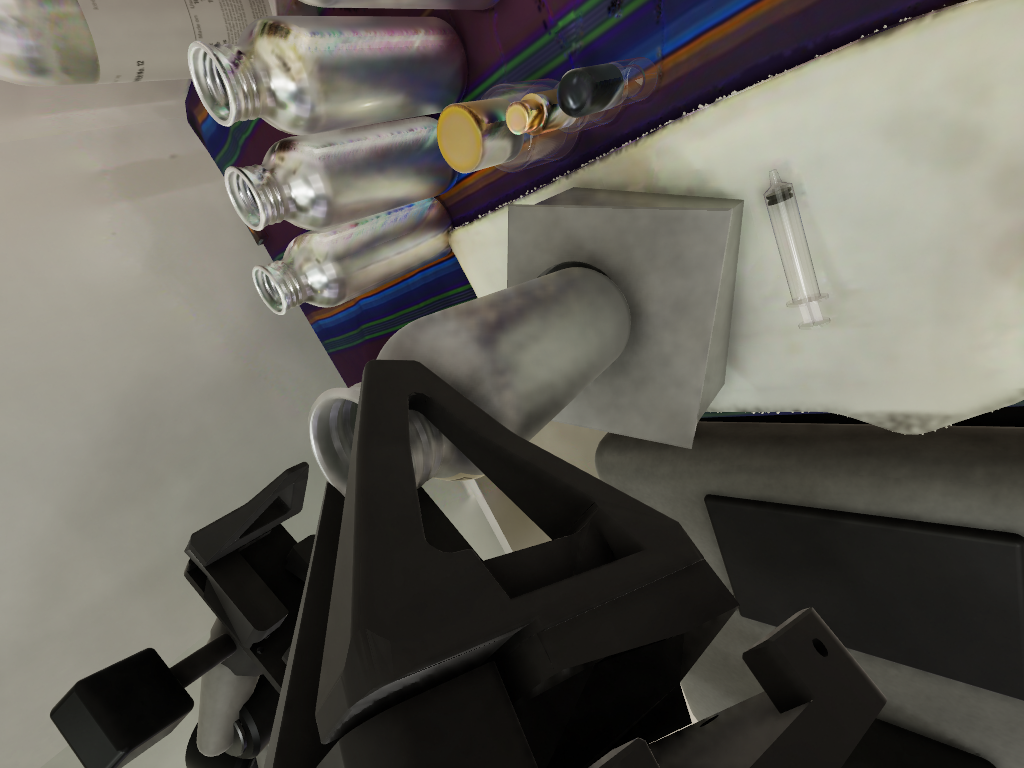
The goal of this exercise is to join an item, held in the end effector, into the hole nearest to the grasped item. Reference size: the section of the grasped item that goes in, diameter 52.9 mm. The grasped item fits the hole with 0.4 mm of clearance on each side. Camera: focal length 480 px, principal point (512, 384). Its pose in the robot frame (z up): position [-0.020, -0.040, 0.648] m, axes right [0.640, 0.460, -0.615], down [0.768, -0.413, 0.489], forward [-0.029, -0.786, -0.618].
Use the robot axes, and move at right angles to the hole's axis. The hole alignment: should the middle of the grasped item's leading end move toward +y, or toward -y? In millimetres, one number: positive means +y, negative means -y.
-4.1
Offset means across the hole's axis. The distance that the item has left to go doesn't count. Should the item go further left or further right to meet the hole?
left
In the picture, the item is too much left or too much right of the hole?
Too much right
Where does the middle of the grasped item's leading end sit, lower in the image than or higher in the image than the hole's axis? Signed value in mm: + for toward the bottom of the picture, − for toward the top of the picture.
+0.6
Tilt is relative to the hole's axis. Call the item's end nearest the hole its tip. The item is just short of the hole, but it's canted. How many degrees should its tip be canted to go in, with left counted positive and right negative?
+4.4°
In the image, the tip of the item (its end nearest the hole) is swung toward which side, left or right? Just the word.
right
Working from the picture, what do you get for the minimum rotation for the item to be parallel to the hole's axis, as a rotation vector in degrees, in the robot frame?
[-5, 1, -1]
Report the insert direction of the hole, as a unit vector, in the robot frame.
[0.00, -0.35, -0.94]
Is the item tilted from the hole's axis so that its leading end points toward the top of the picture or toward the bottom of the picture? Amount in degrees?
up, 2.2 degrees
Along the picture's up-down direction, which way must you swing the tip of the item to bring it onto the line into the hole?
Downward
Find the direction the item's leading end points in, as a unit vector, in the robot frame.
[0.03, -0.27, -0.96]
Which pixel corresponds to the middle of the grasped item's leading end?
(580, 320)
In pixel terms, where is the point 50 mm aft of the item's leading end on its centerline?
(536, 347)
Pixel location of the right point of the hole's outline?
(624, 319)
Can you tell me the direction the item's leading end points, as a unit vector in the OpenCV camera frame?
[0.48, -0.34, 0.81]
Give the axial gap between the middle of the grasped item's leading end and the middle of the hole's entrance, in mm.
9.0 mm
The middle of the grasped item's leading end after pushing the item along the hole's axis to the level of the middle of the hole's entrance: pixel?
(585, 316)
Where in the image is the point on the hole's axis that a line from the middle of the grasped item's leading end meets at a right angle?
(567, 317)
